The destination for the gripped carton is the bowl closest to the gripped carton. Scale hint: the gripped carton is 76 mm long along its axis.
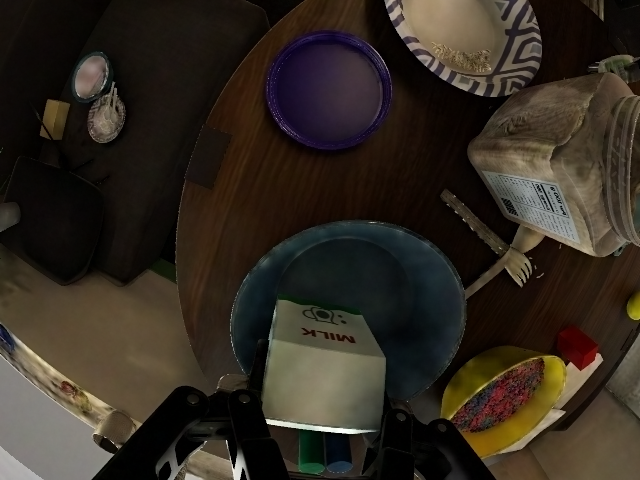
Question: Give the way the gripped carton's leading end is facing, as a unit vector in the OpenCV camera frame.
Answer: [-0.09, -0.17, 0.98]

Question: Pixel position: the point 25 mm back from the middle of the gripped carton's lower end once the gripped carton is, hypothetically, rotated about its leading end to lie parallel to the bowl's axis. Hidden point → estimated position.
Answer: (310,364)

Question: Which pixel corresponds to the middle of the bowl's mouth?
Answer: (353,342)

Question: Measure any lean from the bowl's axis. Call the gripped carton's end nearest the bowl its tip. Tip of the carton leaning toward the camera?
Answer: No

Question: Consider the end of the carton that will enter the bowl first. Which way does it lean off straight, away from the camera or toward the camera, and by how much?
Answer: Away from the camera, 6°

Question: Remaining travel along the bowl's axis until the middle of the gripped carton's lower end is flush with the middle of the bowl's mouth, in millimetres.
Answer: 19 mm

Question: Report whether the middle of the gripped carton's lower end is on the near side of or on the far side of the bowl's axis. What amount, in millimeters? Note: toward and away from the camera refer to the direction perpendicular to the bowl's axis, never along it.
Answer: Near side, 22 mm

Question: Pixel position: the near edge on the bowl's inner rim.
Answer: (341,225)

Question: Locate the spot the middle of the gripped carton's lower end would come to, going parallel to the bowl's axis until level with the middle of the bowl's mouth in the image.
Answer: (310,322)

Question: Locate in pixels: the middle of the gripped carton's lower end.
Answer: (310,338)

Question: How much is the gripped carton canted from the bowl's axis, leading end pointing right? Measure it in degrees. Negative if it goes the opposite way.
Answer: -4

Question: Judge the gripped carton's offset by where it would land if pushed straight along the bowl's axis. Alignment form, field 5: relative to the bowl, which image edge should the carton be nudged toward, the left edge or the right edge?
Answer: Right edge

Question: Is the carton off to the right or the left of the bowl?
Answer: It's off to the left.

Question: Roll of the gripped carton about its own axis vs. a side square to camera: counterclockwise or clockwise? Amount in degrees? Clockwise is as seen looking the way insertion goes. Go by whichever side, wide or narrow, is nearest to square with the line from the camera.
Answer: Clockwise, 20°

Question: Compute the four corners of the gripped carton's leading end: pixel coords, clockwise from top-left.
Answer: (278,292), (360,308), (338,376), (263,364)
